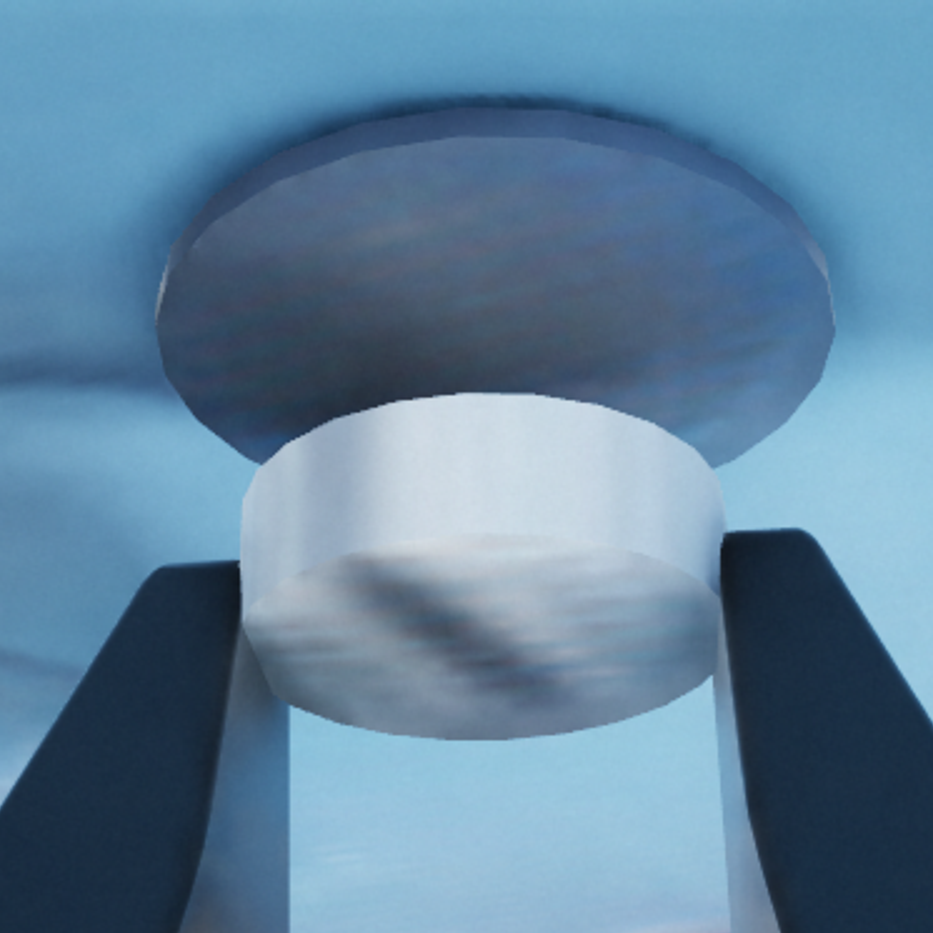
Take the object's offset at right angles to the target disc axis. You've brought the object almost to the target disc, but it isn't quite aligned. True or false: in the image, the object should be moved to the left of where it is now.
False

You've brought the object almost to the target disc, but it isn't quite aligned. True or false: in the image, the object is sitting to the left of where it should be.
True

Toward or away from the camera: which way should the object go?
Away from the camera

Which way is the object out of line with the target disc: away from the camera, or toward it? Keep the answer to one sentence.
It is out of line toward the camera.
